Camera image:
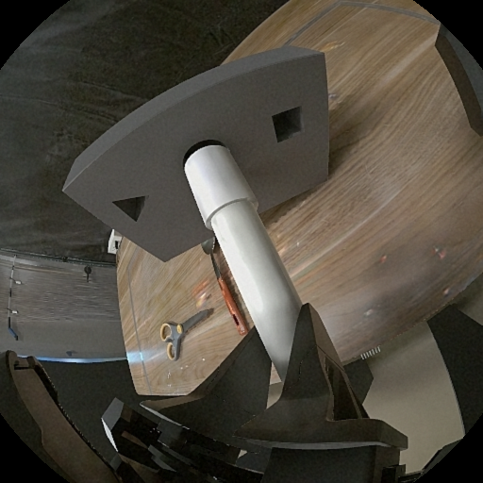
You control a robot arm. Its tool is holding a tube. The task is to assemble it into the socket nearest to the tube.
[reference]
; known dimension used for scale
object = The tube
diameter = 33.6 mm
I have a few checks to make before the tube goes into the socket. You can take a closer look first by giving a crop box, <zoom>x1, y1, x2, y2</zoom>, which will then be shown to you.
<zoom>60, 80, 330, 350</zoom>
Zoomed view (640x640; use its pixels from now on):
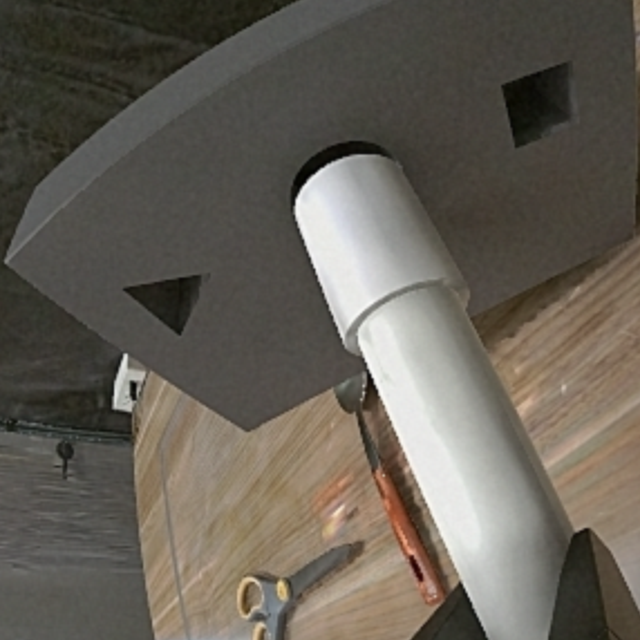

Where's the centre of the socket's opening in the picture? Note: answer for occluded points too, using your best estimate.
[348, 193]

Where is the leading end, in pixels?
[350, 198]

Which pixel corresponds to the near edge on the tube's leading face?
[333, 161]

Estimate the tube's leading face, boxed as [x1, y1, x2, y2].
[294, 153, 404, 237]

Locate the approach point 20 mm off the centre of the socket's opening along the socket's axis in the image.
[365, 230]

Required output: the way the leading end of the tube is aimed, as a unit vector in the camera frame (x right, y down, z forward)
[-0.40, -0.86, 0.30]

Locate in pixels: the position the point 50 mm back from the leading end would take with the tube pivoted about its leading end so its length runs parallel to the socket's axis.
[406, 318]

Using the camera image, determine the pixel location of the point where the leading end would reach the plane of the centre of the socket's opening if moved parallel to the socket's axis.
[345, 187]

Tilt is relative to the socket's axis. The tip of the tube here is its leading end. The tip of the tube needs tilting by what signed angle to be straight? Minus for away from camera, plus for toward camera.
-13°

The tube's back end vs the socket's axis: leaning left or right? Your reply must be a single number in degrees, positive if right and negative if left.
0

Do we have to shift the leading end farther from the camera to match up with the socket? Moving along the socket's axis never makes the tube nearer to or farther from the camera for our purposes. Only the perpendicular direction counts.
yes

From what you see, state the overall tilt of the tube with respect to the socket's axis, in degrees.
13 degrees
